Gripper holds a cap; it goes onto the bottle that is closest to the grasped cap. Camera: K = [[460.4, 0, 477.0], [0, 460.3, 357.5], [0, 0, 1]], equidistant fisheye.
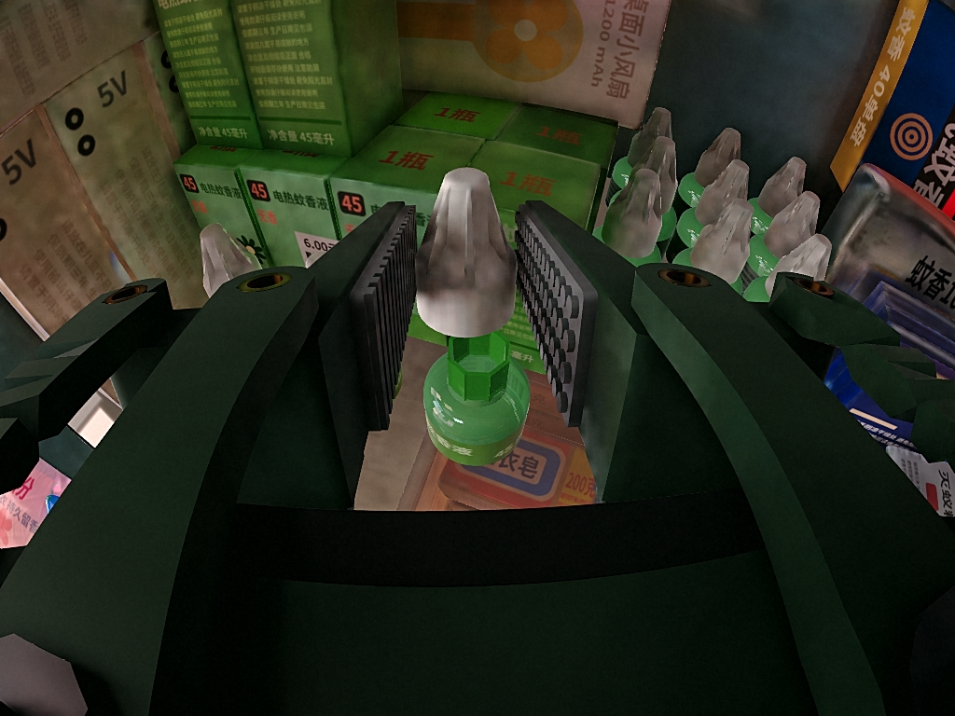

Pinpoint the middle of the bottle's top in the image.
(478, 349)
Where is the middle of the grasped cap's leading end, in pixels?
(465, 303)
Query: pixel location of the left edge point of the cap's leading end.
(417, 302)
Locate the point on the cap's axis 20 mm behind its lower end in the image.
(466, 243)
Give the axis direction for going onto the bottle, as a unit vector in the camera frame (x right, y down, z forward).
[-0.03, 0.57, 0.82]
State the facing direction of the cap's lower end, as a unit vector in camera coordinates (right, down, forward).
[-0.02, 0.66, 0.75]
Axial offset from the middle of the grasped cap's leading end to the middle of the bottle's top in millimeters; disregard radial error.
25.8 mm
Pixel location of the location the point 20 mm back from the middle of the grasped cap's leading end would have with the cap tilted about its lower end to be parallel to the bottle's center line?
(466, 249)
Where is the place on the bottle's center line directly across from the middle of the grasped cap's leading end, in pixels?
(481, 296)
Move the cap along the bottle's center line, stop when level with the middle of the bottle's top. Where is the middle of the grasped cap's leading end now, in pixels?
(465, 356)
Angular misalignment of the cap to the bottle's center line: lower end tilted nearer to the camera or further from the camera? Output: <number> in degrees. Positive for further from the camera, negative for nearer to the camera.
-6
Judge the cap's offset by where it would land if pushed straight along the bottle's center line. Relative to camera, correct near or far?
Far
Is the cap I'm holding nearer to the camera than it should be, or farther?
It's nearer than it should be.
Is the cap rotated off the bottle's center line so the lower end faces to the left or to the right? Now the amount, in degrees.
0 degrees
